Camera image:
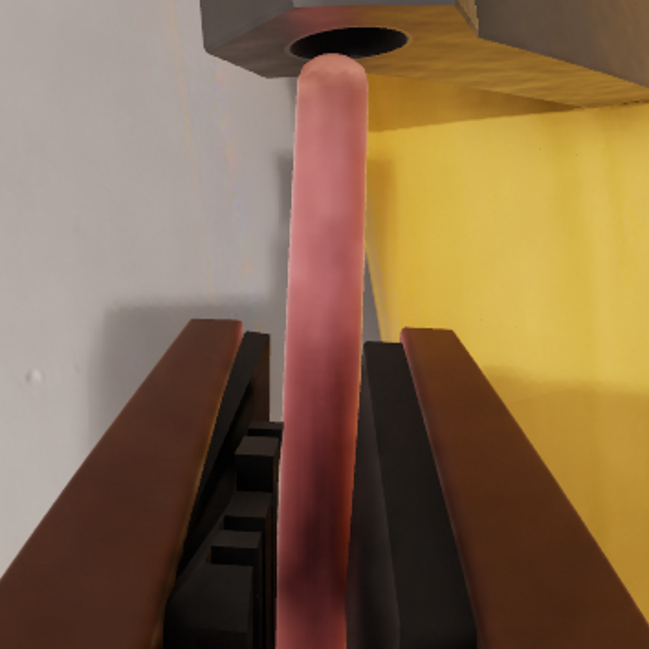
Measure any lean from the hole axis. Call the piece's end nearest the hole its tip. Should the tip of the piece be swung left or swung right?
It should be swung left.

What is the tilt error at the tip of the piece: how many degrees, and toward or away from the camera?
9° away from the camera

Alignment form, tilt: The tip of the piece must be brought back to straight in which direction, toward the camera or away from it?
The tip must be brought back 9° toward the camera.

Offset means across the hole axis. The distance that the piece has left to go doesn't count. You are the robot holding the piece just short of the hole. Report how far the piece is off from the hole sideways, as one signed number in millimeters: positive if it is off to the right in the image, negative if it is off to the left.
-2 mm
